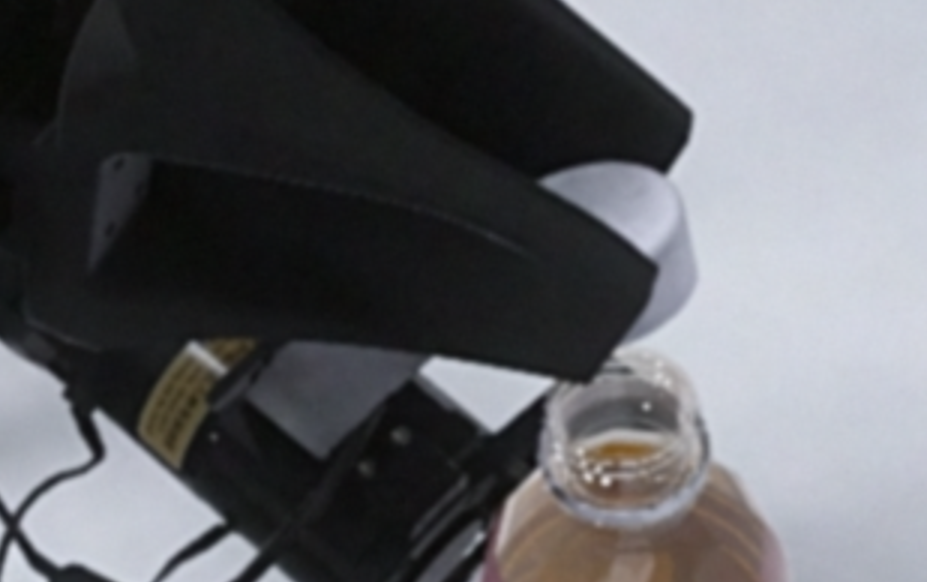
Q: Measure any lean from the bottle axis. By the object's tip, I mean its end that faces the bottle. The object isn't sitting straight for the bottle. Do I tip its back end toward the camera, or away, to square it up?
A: Toward

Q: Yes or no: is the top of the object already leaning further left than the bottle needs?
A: yes

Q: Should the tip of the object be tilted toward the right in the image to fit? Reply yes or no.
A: no

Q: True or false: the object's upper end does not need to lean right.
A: false

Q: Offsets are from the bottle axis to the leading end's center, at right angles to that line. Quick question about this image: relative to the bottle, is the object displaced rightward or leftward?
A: It's displaced leftward.

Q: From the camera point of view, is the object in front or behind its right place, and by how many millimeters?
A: Behind, 1.8 mm

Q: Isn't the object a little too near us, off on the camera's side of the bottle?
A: No

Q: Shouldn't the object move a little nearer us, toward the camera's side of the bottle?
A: Yes
